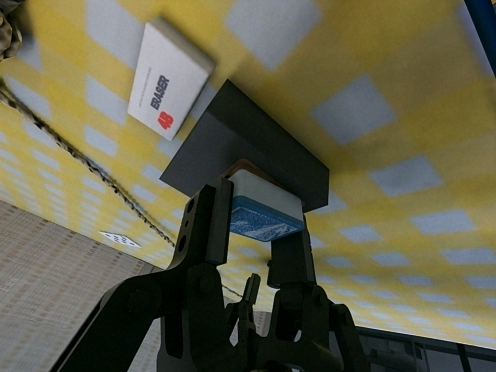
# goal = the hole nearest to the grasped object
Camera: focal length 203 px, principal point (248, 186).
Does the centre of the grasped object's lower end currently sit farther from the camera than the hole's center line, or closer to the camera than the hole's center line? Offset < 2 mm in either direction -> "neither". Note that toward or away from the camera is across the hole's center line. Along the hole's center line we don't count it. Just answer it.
closer
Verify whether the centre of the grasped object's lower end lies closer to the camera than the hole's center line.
yes
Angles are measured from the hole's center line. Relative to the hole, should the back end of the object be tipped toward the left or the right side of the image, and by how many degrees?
Toward the left side, 14 degrees
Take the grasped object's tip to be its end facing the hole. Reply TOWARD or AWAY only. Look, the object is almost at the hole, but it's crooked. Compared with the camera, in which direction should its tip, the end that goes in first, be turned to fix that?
AWAY
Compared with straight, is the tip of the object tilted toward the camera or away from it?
The tip is tilted 2° toward the camera.
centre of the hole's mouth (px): (257, 193)
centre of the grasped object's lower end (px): (255, 194)
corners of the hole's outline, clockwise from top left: (215, 183), (244, 160), (302, 203), (267, 217)
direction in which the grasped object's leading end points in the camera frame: [0.04, -0.83, 0.56]
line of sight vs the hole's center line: 55°
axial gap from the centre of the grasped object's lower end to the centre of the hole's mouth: 6.1 mm
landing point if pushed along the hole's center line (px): (258, 186)
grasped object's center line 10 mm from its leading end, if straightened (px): (250, 209)
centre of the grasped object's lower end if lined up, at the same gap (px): (255, 201)
